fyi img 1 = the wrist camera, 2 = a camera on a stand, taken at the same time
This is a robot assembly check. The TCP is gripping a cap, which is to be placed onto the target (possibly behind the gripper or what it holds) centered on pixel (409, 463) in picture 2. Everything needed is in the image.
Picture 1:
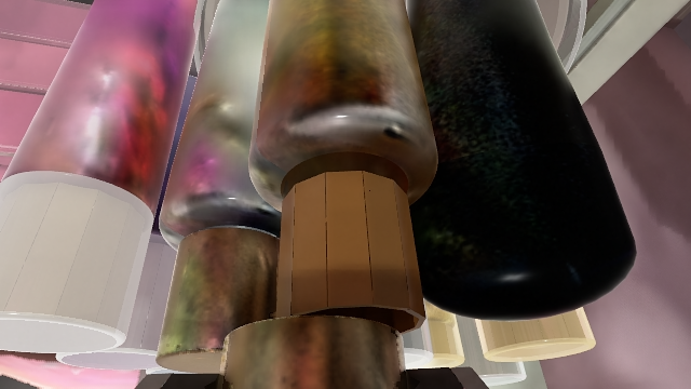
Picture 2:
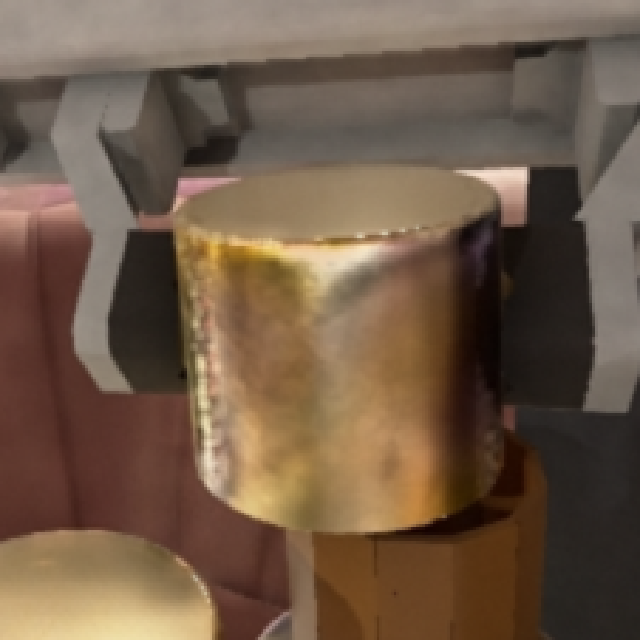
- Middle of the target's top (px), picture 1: [351, 327]
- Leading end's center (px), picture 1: [315, 342]
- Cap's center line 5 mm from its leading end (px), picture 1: [314, 366]
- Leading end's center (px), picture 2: [344, 449]
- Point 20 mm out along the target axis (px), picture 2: [410, 327]
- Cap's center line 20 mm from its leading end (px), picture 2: [338, 308]
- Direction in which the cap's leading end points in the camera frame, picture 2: [0.10, 0.94, 0.32]
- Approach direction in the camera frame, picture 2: [0.09, 0.93, 0.37]
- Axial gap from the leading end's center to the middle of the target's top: 0.27 cm
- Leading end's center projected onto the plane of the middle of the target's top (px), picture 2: [345, 466]
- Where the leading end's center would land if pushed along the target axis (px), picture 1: [314, 330]
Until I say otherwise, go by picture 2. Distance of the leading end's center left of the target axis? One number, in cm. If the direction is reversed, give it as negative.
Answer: 0.85
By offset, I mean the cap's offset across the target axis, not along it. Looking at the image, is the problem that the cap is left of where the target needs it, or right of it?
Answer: It's left of it.
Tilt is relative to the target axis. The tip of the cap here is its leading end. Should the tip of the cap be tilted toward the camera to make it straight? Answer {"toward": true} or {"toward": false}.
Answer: {"toward": false}
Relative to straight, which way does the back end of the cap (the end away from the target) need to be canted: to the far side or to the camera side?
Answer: Camera side
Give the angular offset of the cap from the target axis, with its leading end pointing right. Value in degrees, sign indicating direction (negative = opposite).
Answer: 1
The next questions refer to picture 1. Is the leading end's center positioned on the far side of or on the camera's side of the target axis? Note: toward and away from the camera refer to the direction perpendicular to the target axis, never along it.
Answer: Far side
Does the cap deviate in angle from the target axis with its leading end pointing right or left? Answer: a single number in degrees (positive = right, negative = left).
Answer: 1
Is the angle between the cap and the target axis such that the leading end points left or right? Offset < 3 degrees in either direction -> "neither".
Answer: neither
